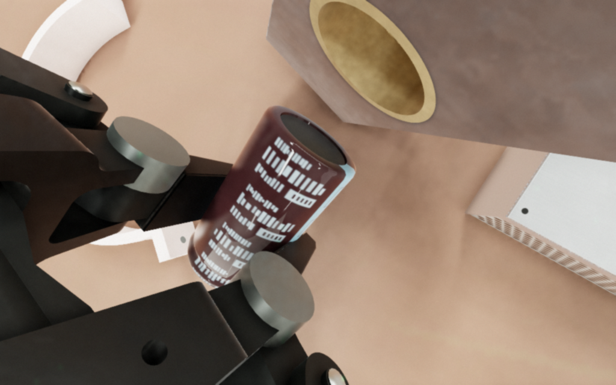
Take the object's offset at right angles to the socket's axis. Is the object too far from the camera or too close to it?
Too far from the camera, by 1.1 mm.
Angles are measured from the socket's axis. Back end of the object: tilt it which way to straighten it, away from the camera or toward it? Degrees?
Toward the camera, 20°
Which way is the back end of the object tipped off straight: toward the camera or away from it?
The back end is tipped away from the camera.
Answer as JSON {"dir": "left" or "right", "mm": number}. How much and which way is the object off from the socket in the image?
{"dir": "right", "mm": 2.4}
